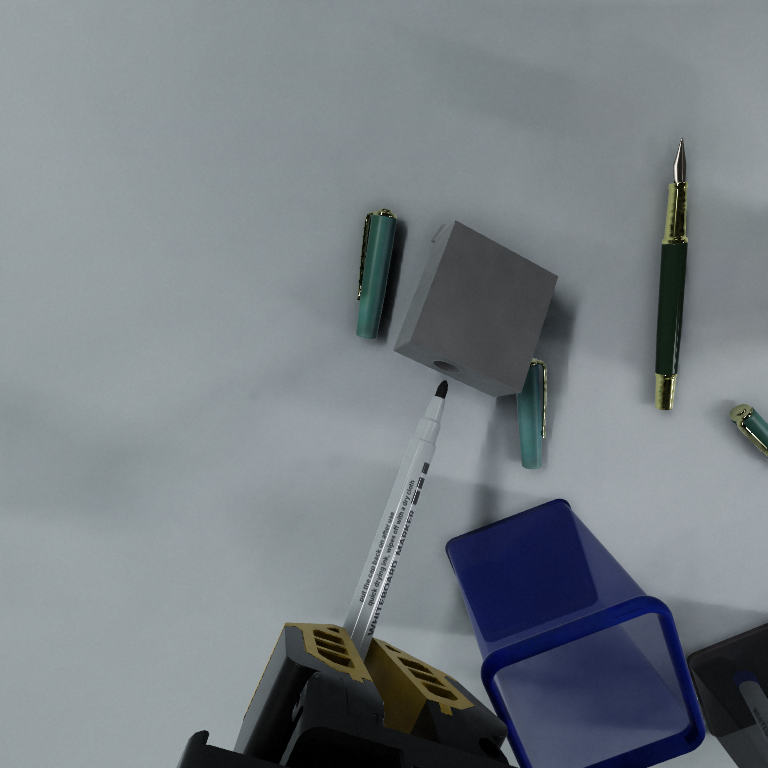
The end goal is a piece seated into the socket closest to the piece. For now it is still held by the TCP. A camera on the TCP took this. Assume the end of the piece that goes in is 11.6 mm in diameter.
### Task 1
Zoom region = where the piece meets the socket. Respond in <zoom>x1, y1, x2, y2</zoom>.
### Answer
<zoom>380, 320, 540, 480</zoom>
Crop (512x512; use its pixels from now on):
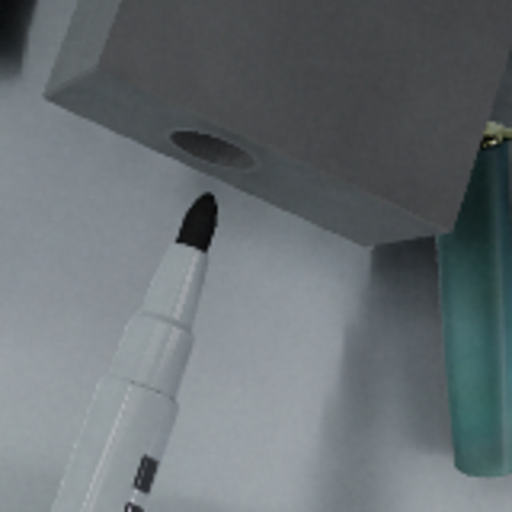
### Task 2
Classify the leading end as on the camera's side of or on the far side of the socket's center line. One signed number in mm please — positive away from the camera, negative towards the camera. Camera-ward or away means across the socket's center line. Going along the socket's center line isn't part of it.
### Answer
0
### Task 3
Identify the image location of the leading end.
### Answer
x=210, y=193
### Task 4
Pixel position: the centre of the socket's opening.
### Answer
x=212, y=150
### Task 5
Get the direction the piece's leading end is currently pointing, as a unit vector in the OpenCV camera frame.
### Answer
[0.35, -0.91, 0.23]
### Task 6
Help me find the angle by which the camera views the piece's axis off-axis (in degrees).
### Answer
74°
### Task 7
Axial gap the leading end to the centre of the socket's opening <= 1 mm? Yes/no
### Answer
no
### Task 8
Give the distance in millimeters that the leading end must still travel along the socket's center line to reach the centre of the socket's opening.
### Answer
6 mm
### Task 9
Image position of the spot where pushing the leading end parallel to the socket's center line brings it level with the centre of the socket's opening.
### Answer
x=224, y=154
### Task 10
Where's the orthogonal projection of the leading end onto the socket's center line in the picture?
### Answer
x=198, y=189
